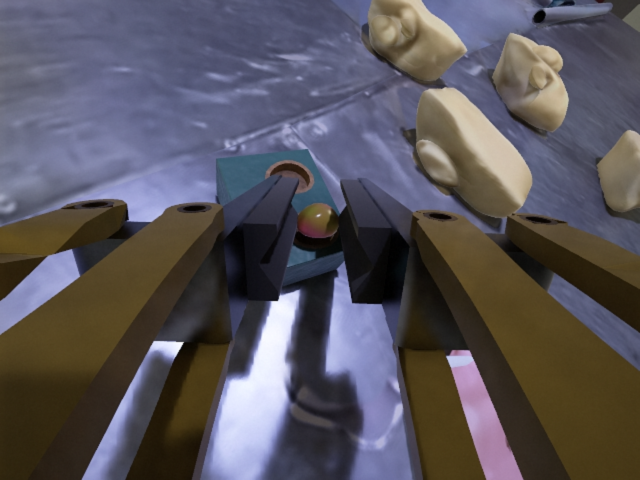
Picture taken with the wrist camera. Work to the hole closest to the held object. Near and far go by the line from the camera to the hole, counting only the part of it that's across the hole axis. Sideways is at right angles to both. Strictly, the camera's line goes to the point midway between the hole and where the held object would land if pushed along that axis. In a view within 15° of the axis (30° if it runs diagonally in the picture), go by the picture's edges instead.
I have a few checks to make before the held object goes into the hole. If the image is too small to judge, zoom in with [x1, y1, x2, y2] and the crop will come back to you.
[260, 190, 360, 290]
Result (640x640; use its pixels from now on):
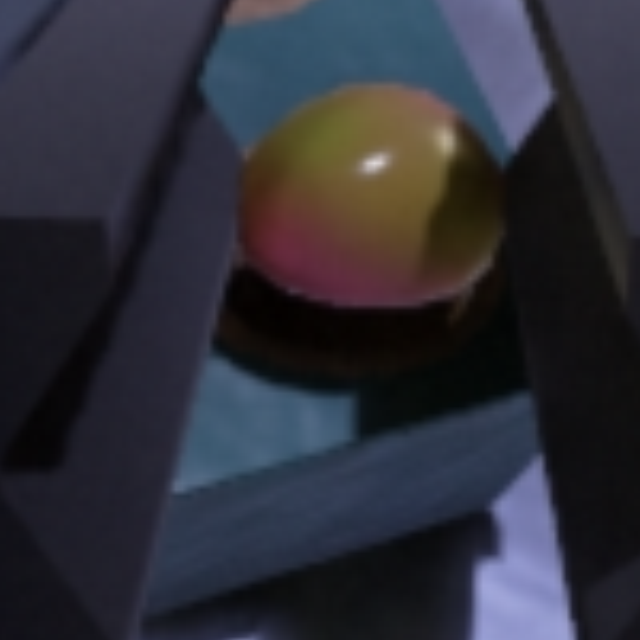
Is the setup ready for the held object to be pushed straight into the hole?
No. Shift the held object 0.0028 m away from the camera. Then guide it straight in.
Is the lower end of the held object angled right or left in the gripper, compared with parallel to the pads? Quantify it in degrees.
15 degrees left
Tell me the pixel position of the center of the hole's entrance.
[342, 254]
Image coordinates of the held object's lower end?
[361, 221]
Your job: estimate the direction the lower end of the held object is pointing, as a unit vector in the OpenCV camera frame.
[-0.28, 0.46, 0.84]
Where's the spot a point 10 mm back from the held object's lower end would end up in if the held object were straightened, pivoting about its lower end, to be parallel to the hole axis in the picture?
[402, 147]
